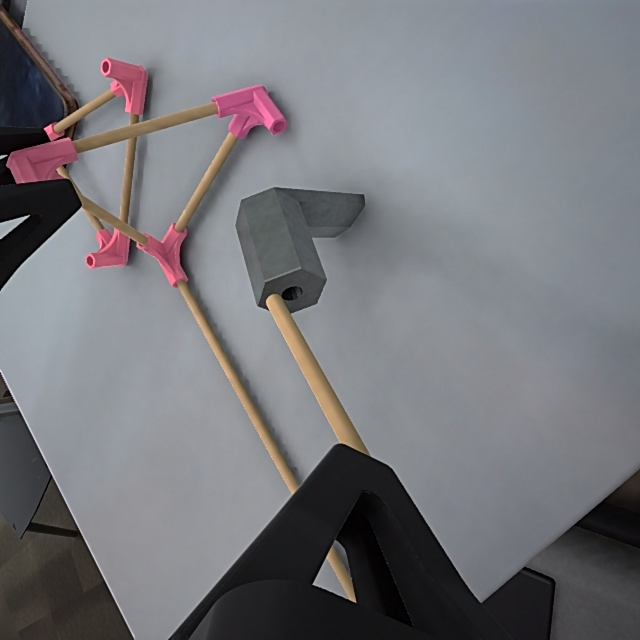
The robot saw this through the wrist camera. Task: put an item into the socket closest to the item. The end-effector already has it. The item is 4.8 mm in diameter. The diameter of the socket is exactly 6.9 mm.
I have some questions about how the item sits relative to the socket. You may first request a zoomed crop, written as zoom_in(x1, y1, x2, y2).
zoom_in(170, 250, 330, 410)
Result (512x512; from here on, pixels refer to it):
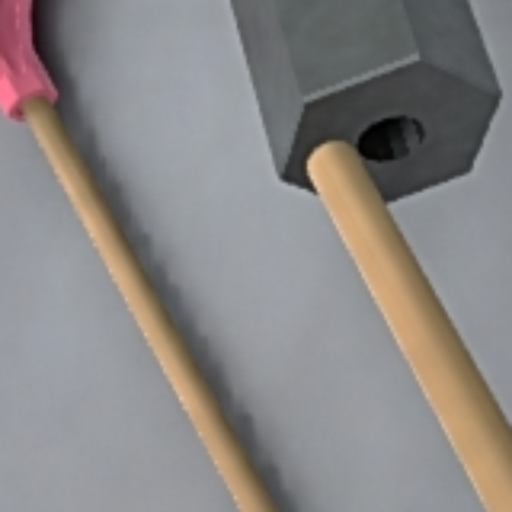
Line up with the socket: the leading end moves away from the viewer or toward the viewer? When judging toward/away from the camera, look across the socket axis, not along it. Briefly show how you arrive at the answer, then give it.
Leading end at [330, 159], socket at [391, 139]
Gap along the axis ≈ 5.1 mm
Pushed straight in, it lands at [318, 117]
Its miss has a component of 41.9 px toward the viewer
Scale that way ≈ 6.42 px/mm
Offset = 41.9 / 6.42 = 6.5 mm
Answer: Away
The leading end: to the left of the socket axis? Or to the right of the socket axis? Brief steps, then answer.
Leading end at [330, 159], socket at [391, 139]
Gap along the axis ≈ 5.1 mm
Pushed straight in, it lands at [318, 117]
Its miss has a component of 63.4 px to the left
Scale that way ≈ 10.51 px/mm
Offset = 63.4 / 10.51 = 6.0 mm
Answer: Left
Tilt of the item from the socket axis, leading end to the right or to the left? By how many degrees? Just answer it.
Left, 9 degrees
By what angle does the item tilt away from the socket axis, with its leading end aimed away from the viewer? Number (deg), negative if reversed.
10
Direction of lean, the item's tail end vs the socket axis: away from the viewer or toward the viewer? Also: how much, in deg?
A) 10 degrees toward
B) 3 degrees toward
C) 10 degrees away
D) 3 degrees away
A
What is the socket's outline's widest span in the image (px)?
70 px
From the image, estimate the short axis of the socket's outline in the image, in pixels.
42 px
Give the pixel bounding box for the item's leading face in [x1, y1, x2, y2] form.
[306, 139, 354, 180]
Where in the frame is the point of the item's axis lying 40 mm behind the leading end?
[500, 469]
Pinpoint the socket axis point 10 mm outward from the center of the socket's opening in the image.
[416, 220]
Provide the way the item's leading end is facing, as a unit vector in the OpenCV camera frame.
[-0.39, -0.63, 0.68]
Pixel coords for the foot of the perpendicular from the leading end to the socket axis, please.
[404, 180]
